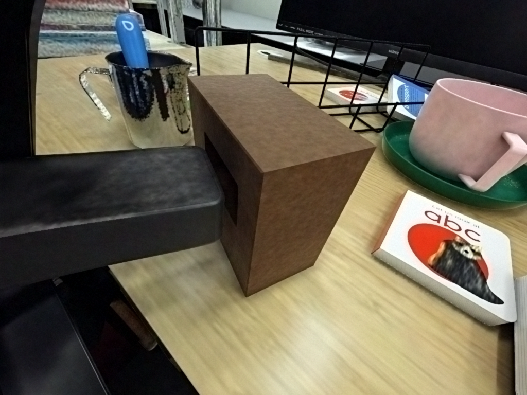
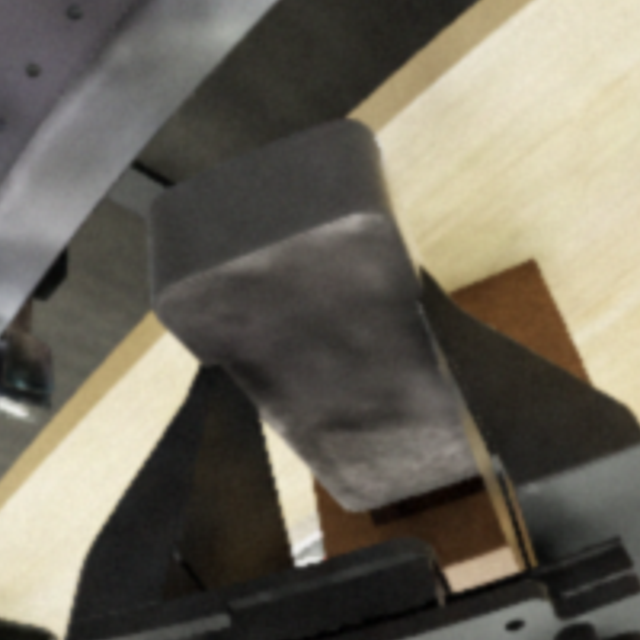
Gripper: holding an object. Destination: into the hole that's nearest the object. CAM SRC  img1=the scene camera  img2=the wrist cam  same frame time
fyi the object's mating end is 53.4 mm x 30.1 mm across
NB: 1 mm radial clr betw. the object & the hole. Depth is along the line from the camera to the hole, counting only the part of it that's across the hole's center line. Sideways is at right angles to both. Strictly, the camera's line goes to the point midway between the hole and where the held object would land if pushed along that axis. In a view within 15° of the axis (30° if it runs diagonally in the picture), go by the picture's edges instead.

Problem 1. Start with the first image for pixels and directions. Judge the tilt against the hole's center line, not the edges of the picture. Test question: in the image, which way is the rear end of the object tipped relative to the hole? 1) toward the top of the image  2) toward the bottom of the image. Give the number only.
1
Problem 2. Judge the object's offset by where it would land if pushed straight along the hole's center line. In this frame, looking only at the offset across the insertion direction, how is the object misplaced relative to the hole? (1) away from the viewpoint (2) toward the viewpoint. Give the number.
2
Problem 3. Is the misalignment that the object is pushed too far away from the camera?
No
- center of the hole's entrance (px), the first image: x=219, y=176
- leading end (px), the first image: x=215, y=189
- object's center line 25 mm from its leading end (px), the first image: x=167, y=195
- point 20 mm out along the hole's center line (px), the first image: x=183, y=184
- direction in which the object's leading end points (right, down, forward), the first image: [0.90, -0.15, 0.41]
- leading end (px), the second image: x=415, y=454
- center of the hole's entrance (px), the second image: x=439, y=462
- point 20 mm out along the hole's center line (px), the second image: x=419, y=436
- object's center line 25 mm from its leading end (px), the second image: x=395, y=423
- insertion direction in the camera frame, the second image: [0.33, 0.56, 0.76]
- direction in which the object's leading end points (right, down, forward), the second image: [0.24, 0.54, 0.81]
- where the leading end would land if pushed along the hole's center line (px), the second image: x=419, y=460
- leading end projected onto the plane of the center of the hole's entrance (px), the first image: x=222, y=187
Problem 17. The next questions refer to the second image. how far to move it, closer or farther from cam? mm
closer, 5 mm
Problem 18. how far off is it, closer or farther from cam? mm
farther, 5 mm
